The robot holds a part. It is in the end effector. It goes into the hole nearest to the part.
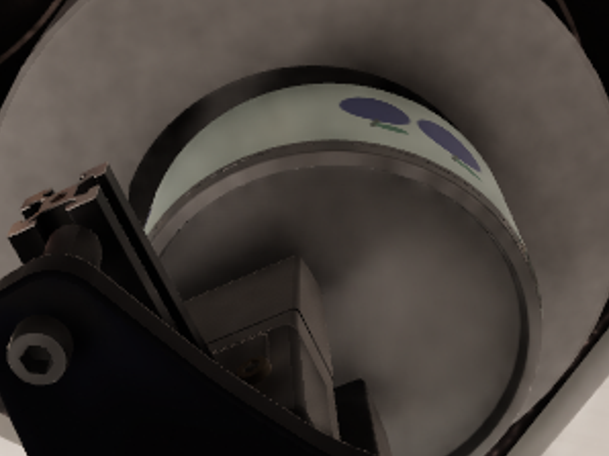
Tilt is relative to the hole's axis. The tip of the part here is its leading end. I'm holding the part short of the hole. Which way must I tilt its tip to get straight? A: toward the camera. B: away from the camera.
A

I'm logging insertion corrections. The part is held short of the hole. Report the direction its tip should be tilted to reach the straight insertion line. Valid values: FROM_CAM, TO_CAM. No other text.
TO_CAM

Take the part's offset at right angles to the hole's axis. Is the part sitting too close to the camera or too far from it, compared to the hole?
Too far

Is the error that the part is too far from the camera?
Yes

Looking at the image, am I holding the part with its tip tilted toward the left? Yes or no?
No

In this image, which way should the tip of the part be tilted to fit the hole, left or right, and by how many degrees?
Left, 3 degrees

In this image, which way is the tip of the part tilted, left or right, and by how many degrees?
Right, 3 degrees

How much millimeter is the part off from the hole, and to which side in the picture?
2.9 mm to the right

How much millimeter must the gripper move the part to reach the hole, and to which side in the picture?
2.9 mm to the left

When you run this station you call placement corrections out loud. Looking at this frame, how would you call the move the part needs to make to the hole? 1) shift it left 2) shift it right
1
